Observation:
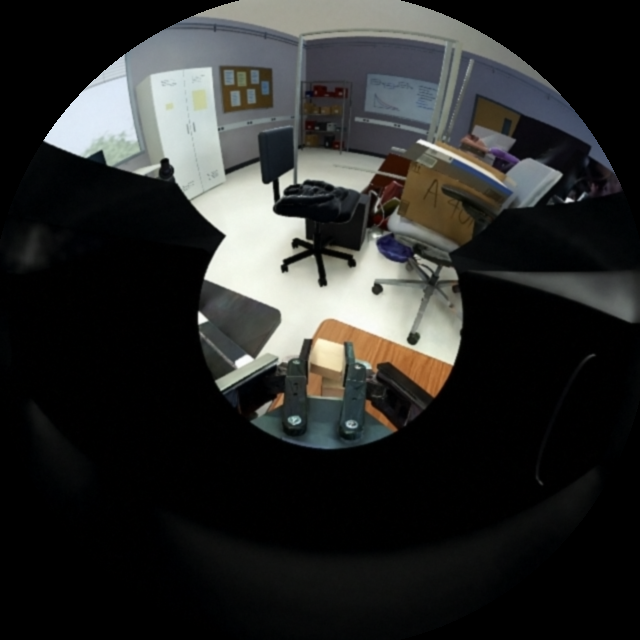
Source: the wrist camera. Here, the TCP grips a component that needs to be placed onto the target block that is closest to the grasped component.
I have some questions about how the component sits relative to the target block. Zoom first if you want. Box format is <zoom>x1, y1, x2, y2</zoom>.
<zoom>270, 300, 370, 400</zoom>
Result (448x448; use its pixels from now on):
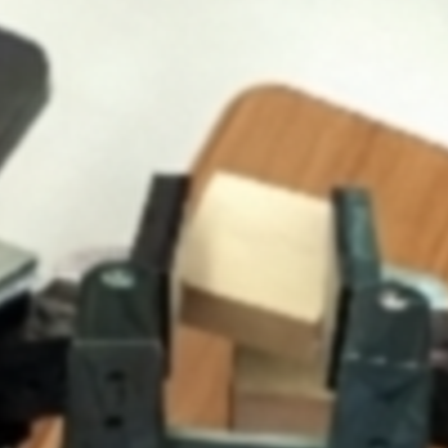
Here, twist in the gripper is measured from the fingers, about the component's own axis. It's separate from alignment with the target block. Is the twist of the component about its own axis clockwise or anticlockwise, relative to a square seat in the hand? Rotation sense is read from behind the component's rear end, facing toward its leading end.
clockwise
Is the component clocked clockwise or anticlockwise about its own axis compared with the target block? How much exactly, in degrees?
clockwise, 14°
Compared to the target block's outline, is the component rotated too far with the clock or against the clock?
with
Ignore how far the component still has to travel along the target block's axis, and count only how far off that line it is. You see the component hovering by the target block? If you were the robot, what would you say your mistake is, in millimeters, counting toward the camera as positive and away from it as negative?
-2.8 mm
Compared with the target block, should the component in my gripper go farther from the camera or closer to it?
It should go closer to the camera.
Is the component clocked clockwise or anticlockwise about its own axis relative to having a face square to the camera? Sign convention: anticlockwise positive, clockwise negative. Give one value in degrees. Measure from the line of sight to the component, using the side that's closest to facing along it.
-13
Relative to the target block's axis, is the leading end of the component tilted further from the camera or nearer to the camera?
nearer
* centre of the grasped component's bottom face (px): x=259, y=286
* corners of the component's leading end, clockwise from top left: x=213, y=214, x=349, y=252, x=310, y=365, x=163, y=321
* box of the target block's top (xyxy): [229, 256, 378, 401]
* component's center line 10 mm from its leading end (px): x=262, y=256
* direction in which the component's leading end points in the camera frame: [-0.03, 0.73, 0.68]
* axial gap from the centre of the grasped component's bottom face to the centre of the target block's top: 9.6 mm
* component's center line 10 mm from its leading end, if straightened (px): x=262, y=263
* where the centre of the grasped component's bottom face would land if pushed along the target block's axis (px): x=257, y=307
